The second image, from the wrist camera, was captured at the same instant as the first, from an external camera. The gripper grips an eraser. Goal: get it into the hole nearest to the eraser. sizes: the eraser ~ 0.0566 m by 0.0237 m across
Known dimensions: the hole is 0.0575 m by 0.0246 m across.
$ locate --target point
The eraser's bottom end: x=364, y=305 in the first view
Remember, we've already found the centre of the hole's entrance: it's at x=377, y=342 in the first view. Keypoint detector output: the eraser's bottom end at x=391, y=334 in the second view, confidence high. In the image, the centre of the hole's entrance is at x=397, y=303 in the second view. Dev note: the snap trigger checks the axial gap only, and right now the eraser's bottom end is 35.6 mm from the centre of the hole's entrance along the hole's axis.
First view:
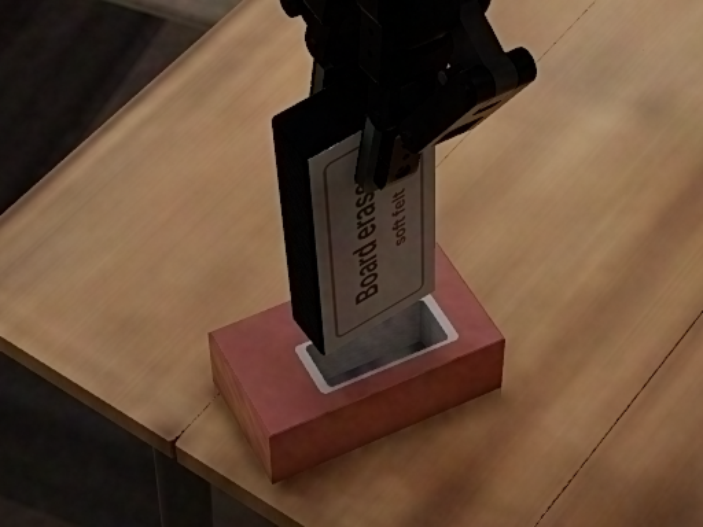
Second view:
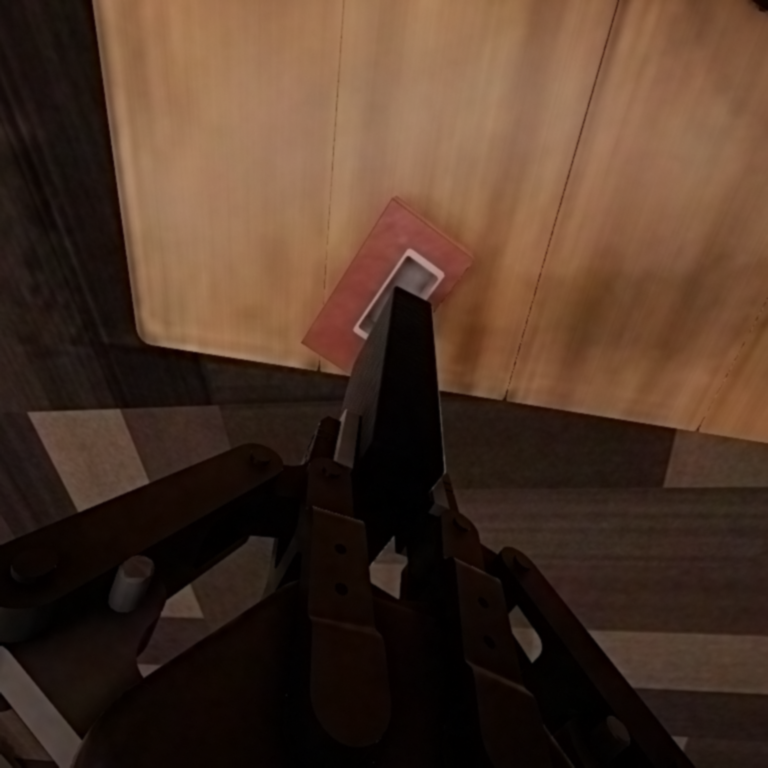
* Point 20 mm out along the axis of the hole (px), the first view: x=377, y=313
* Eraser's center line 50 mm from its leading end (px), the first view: x=361, y=236
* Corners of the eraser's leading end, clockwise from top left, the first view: x=291, y=318, x=404, y=253, x=436, y=291, x=323, y=359
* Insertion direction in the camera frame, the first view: [0.01, 0.64, 0.77]
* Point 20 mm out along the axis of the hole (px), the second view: x=394, y=312
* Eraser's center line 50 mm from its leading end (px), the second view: x=385, y=378
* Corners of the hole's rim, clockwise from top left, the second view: x=407, y=254, x=439, y=278, x=387, y=347, x=357, y=327
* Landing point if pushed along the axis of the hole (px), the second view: x=395, y=317
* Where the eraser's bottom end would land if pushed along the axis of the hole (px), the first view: x=365, y=357

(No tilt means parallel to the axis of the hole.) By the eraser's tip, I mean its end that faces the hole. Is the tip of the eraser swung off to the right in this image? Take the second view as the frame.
No.

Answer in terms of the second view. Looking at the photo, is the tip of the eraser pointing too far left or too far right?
It's pointing too far left.

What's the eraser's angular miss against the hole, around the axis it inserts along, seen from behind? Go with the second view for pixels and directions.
7 degrees counterclockwise

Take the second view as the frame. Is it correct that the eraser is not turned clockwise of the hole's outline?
Yes

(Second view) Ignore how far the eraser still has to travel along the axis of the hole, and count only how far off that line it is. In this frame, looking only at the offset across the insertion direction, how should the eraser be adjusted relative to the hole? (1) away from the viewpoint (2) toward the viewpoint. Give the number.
2

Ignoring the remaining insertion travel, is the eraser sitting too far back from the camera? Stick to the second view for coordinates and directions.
Yes.

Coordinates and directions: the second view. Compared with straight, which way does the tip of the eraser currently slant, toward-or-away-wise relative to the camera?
Toward the camera

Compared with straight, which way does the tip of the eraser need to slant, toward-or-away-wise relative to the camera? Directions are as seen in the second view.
Away from the camera
